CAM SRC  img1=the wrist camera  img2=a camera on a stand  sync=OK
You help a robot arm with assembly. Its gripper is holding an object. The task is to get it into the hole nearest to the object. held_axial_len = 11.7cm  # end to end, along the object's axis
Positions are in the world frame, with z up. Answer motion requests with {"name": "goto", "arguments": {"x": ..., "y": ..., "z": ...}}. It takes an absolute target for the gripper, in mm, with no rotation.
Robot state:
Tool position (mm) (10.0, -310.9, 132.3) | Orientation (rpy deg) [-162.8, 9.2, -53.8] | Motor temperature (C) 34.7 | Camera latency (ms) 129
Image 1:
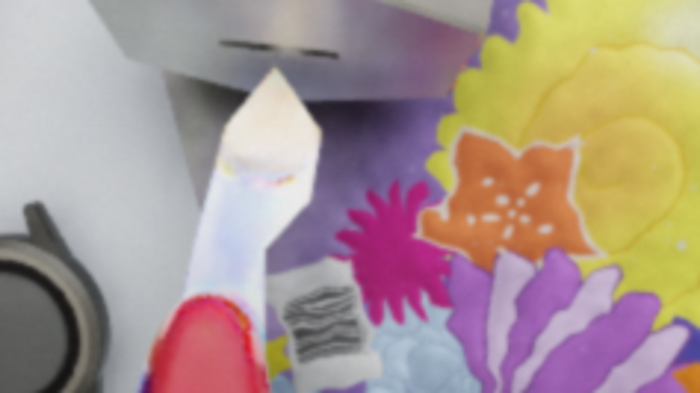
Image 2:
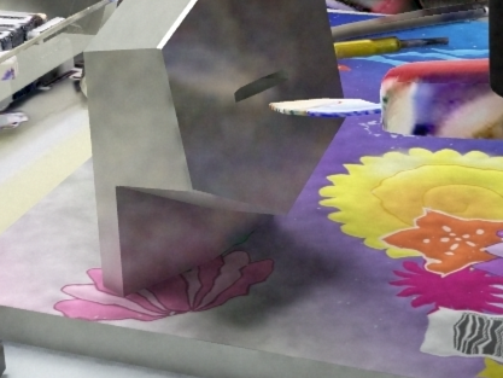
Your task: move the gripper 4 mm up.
{"name": "goto", "arguments": {"x": 10.0, "y": -310.9, "z": 136.3}}
